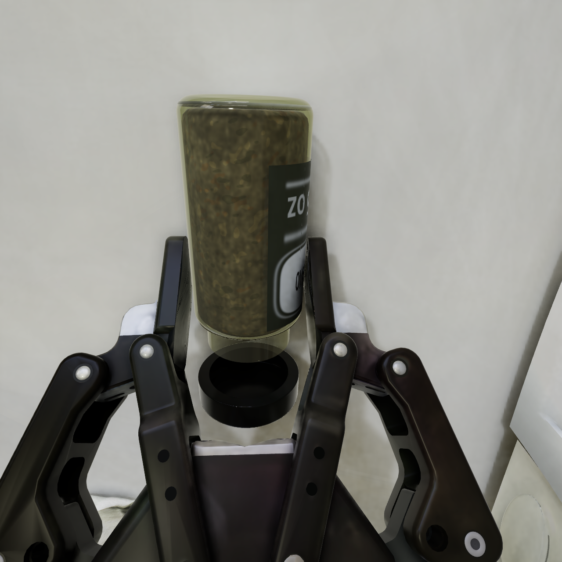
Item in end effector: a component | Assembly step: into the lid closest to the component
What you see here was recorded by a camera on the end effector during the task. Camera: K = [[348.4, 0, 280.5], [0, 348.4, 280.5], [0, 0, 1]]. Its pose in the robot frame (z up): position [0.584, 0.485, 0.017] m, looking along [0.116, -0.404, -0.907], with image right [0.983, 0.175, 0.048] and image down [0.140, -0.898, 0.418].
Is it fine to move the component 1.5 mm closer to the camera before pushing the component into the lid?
Yes. It's already straight, so go ahead.
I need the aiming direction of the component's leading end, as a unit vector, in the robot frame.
[0.15, -0.99, -0.02]
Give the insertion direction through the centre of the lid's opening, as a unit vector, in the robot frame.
[0.15, -0.99, 0.01]
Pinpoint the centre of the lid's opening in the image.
(249, 370)
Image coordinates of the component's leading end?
(249, 336)
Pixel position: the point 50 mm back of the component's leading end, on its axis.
(247, 224)
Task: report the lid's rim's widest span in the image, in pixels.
79 px
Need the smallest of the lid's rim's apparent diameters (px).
51 px
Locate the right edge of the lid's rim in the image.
(288, 368)
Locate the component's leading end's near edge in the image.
(249, 362)
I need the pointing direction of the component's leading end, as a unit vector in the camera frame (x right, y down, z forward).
[-0.03, 0.90, 0.43]
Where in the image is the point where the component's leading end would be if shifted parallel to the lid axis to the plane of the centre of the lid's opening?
(249, 368)
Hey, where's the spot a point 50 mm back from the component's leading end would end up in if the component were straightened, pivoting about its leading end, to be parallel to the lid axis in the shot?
(247, 223)
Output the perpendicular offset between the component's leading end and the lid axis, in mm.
1.6 mm
